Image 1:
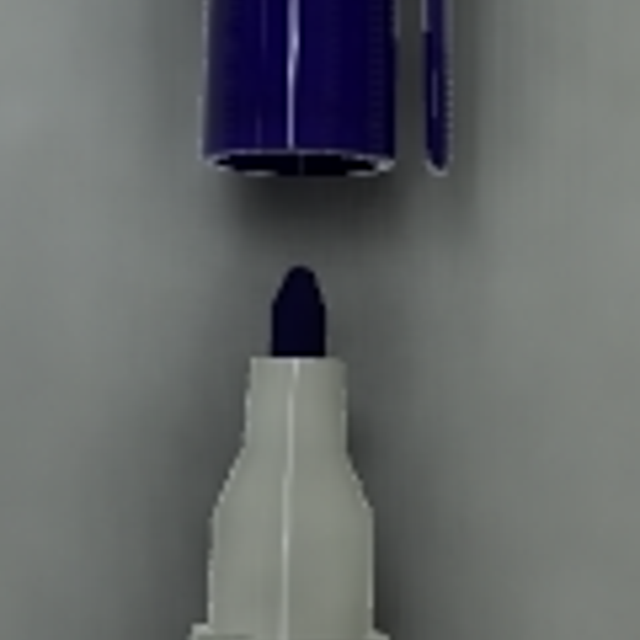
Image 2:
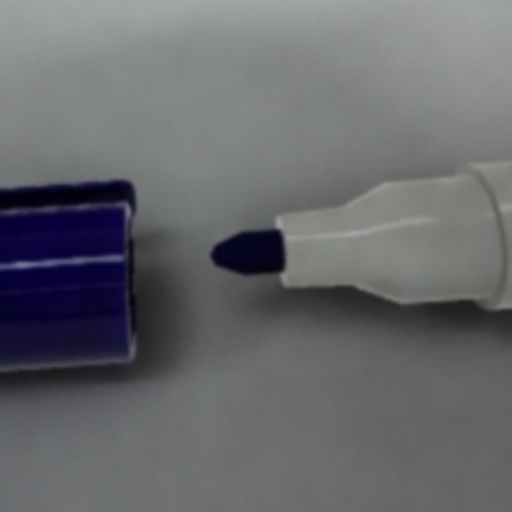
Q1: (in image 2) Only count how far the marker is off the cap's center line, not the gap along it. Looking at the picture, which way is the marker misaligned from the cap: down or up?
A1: Up
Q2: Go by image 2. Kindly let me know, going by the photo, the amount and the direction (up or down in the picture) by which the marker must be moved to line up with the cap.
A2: Down, 1.8 mm
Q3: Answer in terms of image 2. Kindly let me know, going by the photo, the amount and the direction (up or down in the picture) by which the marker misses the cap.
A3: Up, 1.8 mm
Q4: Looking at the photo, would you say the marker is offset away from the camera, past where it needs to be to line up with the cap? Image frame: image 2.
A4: No
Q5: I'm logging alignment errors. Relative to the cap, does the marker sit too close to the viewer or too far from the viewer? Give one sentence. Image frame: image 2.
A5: It sits too close to the viewer.
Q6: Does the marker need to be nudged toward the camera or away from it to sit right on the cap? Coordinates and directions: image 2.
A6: Away from it
